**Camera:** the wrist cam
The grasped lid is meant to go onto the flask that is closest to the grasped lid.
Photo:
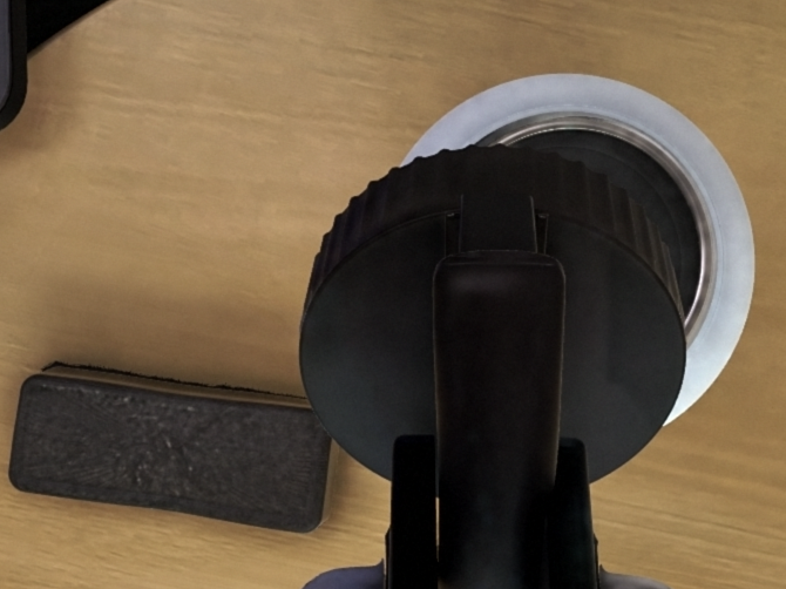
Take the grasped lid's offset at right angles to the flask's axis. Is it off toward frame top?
No
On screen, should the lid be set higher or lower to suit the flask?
higher
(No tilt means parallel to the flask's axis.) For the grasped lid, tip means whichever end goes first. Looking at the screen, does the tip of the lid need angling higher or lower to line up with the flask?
Lower
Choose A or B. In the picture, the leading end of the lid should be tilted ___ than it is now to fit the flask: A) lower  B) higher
A
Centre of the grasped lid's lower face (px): (490, 302)
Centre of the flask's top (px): (570, 257)
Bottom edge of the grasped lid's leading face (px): (489, 435)
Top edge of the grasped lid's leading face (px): (491, 141)
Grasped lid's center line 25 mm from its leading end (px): (490, 388)
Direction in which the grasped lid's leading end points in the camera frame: [0.07, -0.64, 0.76]
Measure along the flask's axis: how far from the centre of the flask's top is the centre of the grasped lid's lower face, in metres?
Hard to tell when looking along the axis: probably 0.0040 to 0.0300 m. A side view would settle it.
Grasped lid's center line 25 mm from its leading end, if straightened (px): (490, 301)
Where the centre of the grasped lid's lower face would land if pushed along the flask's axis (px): (490, 303)
